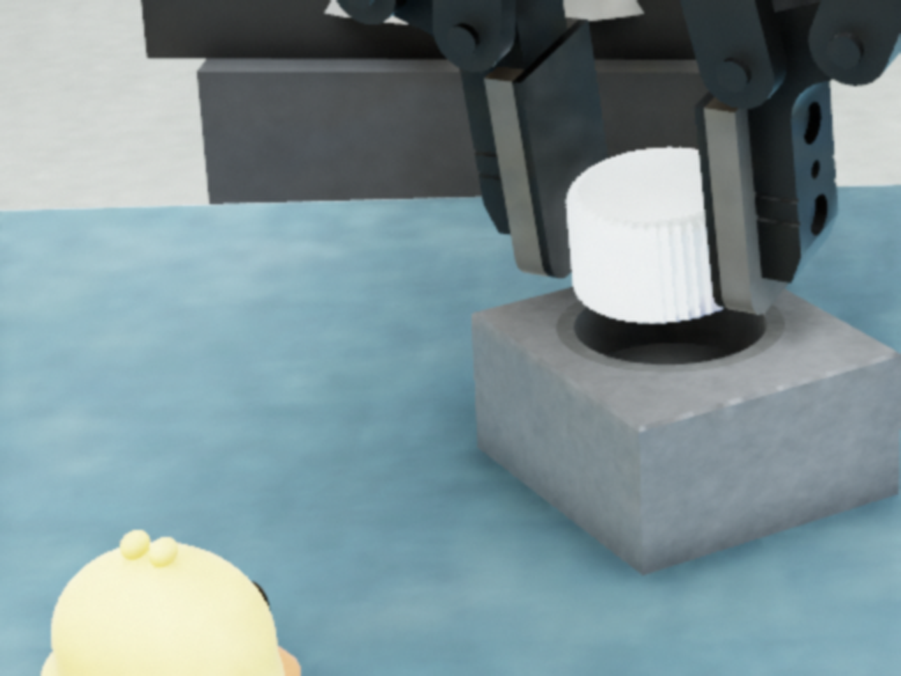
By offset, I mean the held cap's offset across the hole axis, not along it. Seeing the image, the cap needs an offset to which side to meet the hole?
The right
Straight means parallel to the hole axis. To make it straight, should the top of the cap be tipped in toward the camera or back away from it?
It should be tipped 5.8 degrees back away from the camera.
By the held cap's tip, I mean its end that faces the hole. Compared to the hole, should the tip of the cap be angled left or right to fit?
Left.
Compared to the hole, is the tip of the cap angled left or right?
Right.
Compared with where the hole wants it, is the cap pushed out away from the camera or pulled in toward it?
Pushed out
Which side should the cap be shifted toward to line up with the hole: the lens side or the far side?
the lens side
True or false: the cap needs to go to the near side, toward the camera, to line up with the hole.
True
